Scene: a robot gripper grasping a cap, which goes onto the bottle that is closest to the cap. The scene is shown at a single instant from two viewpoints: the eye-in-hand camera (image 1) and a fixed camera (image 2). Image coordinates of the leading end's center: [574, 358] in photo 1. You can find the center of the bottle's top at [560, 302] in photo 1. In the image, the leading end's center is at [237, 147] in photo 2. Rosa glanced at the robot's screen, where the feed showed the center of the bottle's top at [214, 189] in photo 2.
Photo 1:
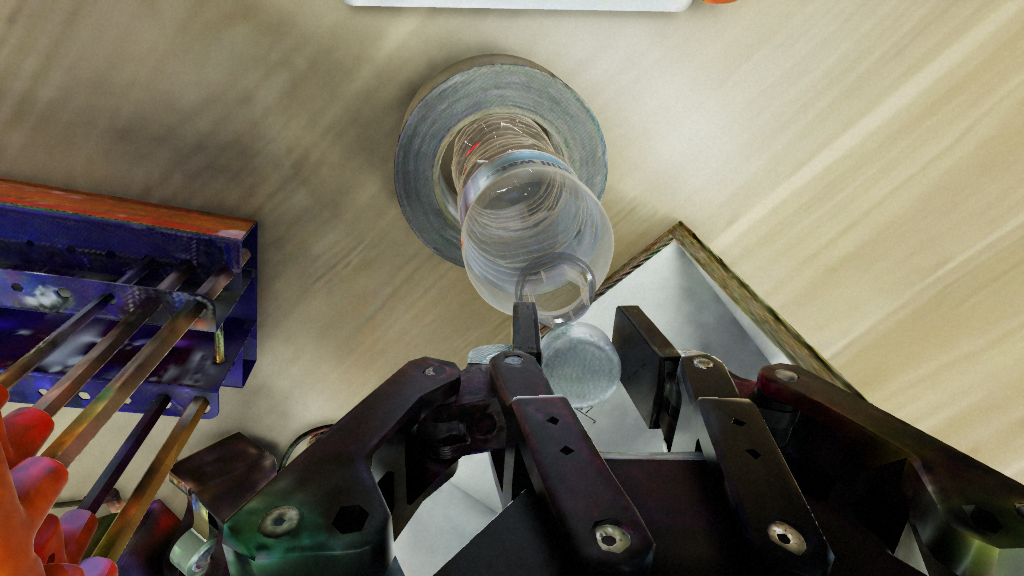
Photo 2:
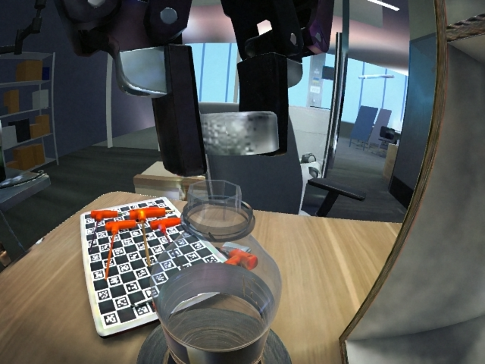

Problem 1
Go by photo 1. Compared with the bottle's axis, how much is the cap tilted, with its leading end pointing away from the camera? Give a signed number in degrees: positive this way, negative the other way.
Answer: 7

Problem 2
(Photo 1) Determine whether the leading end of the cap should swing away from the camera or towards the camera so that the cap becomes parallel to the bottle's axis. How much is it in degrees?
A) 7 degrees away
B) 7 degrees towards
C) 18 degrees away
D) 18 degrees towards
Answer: B

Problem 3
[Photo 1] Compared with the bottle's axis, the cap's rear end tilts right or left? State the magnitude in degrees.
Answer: 0 degrees

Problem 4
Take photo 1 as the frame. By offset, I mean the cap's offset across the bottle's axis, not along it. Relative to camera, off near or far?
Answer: Far
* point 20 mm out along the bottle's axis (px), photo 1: [572, 335]
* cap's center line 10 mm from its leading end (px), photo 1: [580, 375]
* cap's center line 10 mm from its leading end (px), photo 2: [236, 116]
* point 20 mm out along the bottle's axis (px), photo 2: [216, 136]
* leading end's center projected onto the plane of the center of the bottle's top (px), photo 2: [234, 198]
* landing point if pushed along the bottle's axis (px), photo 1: [563, 327]

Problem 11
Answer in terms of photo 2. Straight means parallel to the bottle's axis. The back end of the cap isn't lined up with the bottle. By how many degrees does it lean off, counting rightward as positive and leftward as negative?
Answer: -6°

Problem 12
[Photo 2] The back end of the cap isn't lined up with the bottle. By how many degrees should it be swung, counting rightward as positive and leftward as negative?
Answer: +6°

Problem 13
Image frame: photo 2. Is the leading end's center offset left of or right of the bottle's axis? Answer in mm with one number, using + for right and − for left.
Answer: 7.4

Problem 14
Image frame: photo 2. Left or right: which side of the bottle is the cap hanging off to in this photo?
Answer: right
